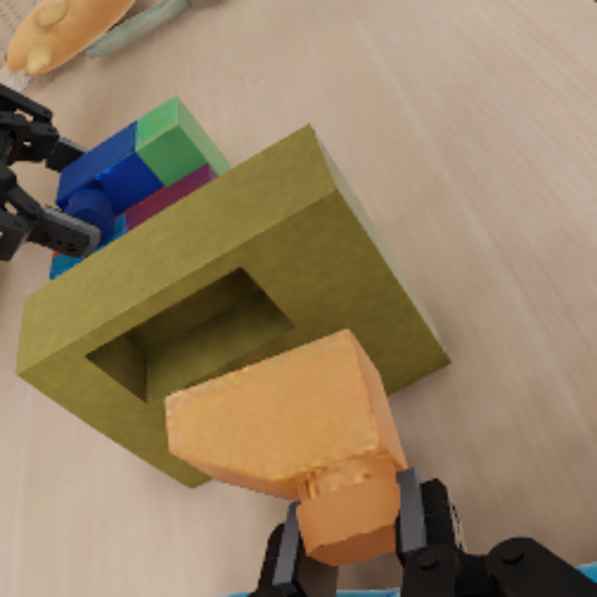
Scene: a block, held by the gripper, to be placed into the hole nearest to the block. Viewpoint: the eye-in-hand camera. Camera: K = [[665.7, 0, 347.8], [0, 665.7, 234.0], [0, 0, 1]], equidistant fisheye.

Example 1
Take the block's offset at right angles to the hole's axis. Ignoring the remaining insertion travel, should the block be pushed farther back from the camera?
Yes.
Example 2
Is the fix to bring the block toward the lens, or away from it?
Away from the lens, 3.7 mm.
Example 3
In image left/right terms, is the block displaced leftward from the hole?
No
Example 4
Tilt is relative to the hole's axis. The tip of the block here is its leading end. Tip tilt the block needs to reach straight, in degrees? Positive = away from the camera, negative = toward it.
+8.0°
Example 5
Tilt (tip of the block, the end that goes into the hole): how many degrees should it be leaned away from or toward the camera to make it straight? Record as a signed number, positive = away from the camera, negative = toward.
8.0°
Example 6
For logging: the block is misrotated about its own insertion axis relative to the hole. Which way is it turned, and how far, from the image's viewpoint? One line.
clockwise 5.6 degrees
